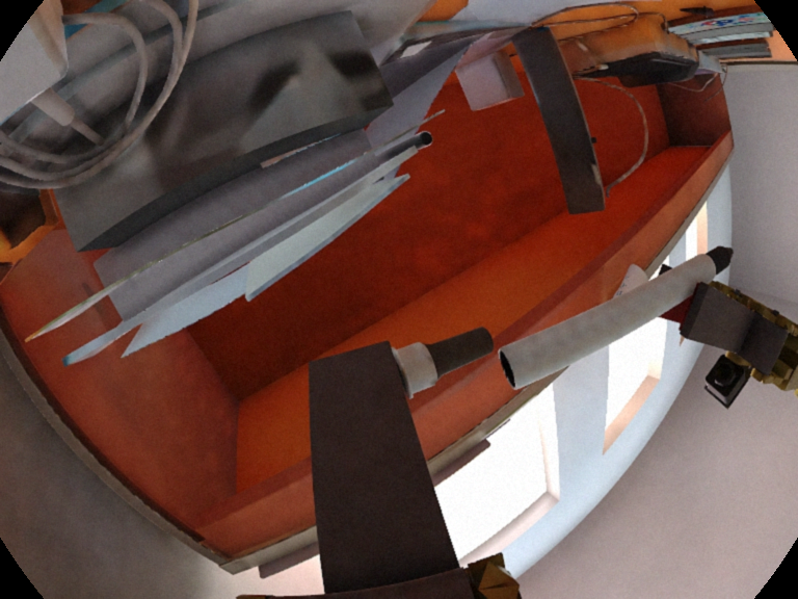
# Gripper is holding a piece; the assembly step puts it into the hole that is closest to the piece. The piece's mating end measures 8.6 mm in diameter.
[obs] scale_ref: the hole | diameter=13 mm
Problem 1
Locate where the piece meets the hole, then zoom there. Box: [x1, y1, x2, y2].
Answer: [370, 260, 550, 440]
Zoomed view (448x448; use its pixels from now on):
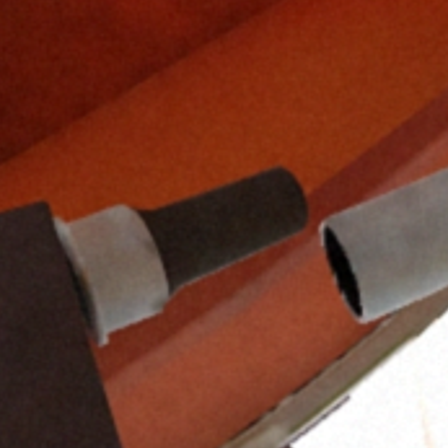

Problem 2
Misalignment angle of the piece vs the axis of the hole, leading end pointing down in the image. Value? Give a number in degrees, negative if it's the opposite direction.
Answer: -1

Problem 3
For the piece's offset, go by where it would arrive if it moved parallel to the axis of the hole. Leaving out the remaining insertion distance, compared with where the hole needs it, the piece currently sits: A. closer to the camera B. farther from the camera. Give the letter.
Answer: A

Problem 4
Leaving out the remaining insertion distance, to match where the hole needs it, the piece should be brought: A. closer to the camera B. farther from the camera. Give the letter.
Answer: B

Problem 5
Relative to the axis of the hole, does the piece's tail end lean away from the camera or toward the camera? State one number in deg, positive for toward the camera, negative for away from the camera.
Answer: 14

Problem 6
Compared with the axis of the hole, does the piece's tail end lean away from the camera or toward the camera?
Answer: toward

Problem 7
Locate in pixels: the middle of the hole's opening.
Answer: [342, 271]

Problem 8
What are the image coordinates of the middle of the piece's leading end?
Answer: [292, 197]

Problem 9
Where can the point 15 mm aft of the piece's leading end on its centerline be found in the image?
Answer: [177, 243]

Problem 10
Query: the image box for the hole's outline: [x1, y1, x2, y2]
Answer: [322, 226, 362, 316]

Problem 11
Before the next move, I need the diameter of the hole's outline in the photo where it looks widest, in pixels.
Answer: 97

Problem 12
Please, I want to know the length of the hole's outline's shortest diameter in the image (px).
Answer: 19

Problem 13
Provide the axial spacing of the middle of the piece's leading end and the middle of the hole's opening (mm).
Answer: 5

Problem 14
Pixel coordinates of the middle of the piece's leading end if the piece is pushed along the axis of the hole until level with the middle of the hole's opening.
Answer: [329, 182]

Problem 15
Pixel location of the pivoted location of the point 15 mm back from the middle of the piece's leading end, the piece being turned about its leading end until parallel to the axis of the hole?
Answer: [173, 244]
